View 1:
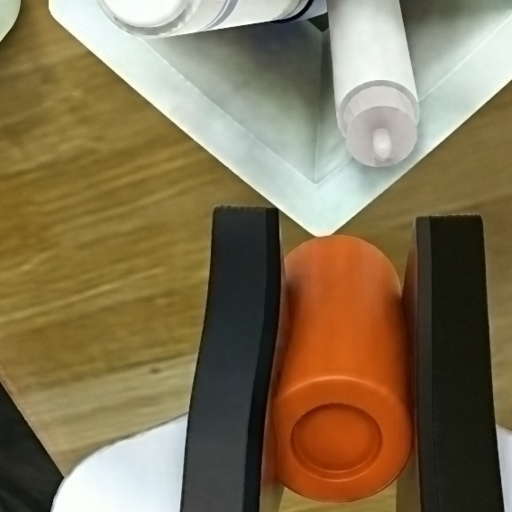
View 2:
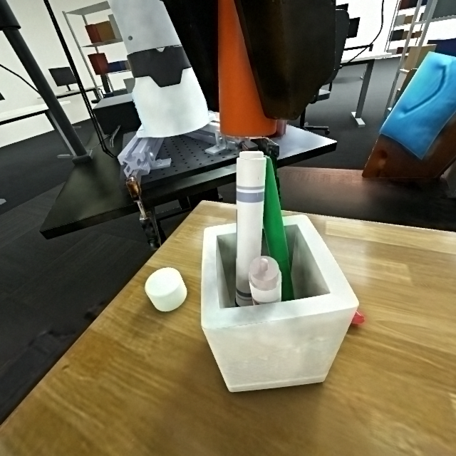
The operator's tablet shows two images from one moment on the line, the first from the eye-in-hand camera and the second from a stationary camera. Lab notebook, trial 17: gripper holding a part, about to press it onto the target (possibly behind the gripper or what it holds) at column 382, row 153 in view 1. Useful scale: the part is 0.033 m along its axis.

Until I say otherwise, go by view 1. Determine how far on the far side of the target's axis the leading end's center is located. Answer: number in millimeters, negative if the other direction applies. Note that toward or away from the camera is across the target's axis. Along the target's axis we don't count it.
-4
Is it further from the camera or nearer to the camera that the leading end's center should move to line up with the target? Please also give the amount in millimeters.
4 mm further
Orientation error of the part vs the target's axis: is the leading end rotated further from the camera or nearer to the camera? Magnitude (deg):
9.0° further
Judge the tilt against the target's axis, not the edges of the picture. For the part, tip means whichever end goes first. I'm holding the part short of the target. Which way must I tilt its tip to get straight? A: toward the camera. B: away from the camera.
A
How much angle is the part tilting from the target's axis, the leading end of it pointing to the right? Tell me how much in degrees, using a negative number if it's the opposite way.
-1.0
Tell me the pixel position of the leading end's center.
[336, 293]
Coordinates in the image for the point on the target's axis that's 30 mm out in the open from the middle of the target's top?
[388, 250]
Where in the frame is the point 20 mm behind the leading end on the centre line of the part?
[336, 374]
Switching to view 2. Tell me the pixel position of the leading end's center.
[247, 132]
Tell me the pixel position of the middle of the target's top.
[263, 260]
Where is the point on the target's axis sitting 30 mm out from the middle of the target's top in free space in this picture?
[261, 194]
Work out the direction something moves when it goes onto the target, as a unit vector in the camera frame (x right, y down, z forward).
[0.13, 0.77, 0.63]
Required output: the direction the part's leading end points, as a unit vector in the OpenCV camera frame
[0.01, 0.84, 0.55]
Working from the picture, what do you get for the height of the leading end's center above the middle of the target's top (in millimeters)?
46
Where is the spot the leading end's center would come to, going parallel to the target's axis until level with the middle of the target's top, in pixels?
[255, 247]
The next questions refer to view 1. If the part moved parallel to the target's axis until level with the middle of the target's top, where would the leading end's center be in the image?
[339, 130]
